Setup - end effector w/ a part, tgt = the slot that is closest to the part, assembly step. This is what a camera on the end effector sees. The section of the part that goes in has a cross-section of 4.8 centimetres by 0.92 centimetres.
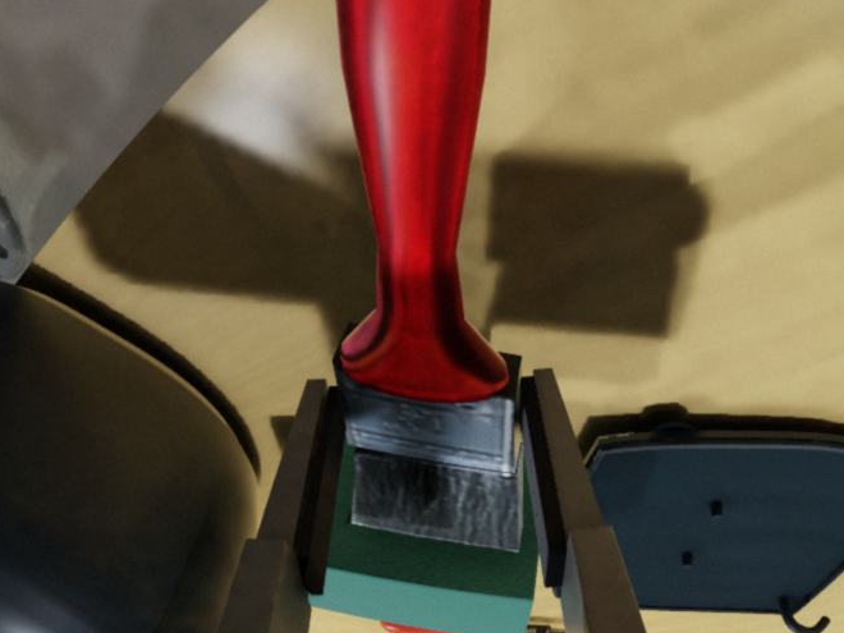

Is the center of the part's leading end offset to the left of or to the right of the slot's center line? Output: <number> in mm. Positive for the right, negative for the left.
2.5

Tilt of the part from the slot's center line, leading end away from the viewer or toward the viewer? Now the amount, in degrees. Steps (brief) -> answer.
Leading end at (436, 525)
50 mm back along its center line: (428, 425)
If it were straight, that would be at (428, 423)
The difference has a component of 1.5 px toward the viewer
At about 3.61 px/mm, that's 1.5 / 3.61 = 0.4 mm
Its back end leans asin(0.4 / 50) = 0° that way
Final answer: 0°

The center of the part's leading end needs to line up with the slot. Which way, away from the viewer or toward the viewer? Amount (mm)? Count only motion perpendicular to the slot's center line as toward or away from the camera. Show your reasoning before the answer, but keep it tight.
Leading end at (436, 525), slot at (427, 520)
Gap along the axis ≈ 18.1 mm
Pushed straight in, it lands at (438, 551)
Its miss has a component of 32.3 px toward the viewer
Scale that way ≈ 2.82 px/mm
Offset = 32.3 / 2.82 = 11.5 mm
Final answer: 11.5 mm away

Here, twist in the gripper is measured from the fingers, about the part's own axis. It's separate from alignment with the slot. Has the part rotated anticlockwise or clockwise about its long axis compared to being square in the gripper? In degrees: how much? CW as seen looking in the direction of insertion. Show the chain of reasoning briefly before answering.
Across its leading end, its midline runs from (355, 510) to (520, 538)
Square in the fingers, that would run from (352, 527) to (521, 521)
So it's rolled about 13° clockwise
Final answer: 13° clockwise
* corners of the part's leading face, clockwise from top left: (359, 497), (522, 524), (518, 553), (351, 523)
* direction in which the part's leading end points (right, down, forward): [0.02, 0.76, 0.65]
